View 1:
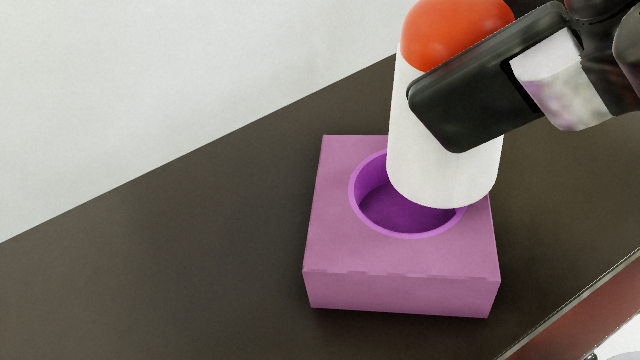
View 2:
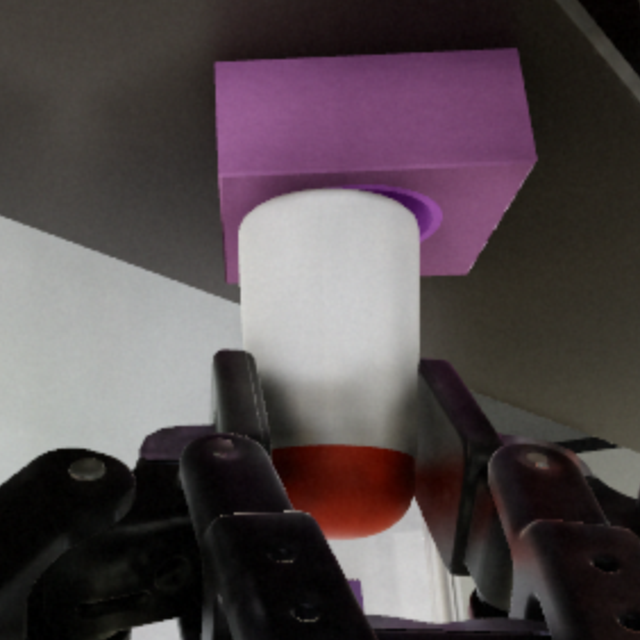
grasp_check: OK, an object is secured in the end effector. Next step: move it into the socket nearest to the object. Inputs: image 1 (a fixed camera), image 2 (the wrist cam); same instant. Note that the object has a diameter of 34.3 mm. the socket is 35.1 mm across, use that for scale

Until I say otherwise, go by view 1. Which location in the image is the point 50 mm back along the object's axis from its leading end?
(457, 30)
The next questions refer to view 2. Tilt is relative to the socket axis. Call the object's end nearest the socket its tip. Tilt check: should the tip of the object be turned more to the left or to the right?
left
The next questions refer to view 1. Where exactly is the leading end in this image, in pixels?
(439, 171)
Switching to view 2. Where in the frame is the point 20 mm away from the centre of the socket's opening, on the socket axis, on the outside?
(353, 320)
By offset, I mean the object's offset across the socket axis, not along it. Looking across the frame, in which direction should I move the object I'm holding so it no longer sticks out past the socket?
To the right.
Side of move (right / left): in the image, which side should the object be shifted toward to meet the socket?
Right
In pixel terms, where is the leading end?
(327, 223)
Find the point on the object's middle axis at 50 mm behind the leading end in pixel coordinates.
(333, 486)
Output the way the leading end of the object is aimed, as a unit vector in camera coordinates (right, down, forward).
[0.03, -0.93, 0.37]
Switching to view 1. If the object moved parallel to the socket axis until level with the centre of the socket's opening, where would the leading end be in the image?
(438, 178)
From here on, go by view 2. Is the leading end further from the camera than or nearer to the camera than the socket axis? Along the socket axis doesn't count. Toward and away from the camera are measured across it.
nearer
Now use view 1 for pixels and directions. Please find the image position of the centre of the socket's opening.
(407, 188)
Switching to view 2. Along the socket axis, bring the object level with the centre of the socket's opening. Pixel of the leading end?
(325, 207)
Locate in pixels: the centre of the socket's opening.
(345, 227)
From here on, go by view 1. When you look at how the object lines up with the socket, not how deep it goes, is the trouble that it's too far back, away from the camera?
Yes
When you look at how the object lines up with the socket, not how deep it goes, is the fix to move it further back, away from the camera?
No
